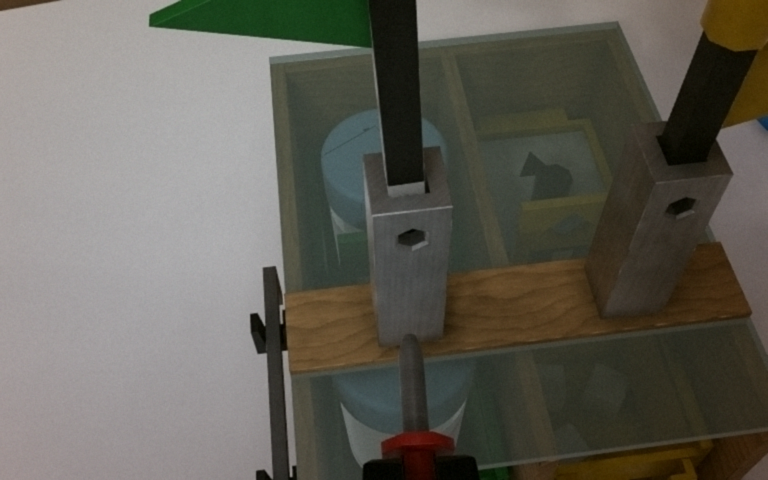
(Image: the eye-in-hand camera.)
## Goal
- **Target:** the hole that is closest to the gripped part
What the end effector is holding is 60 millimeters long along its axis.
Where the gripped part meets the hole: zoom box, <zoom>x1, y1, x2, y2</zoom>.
<zoom>280, 100, 570, 390</zoom>
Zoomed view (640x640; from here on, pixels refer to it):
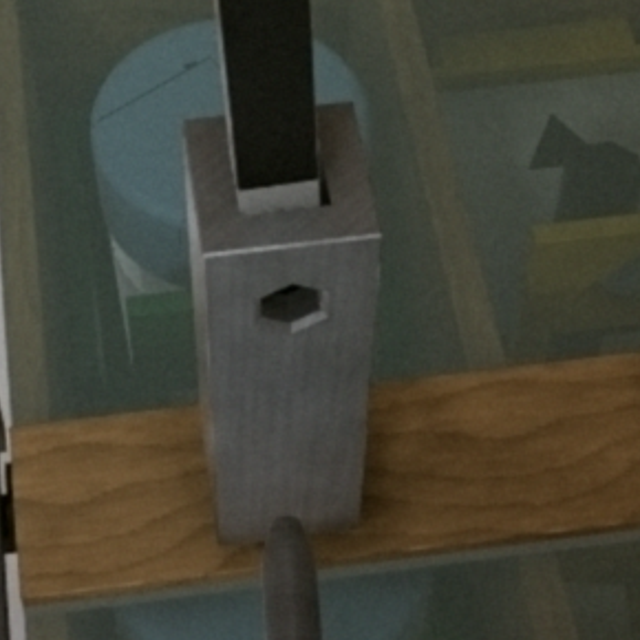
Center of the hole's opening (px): (291, 308)
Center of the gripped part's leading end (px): (285, 521)
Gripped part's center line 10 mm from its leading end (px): (291, 605)
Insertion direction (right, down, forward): [-0.13, -0.81, 0.57]
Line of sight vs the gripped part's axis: 63°
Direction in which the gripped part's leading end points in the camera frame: [-0.05, -0.83, 0.56]
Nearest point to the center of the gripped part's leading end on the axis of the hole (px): (324, 490)
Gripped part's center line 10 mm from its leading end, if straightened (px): (298, 603)
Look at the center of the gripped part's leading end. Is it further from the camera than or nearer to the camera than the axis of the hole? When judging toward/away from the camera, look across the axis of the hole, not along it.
Further
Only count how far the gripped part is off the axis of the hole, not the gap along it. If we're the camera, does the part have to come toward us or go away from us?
toward us
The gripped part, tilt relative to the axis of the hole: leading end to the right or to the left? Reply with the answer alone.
Right
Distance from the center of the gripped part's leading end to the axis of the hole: 0.007 m
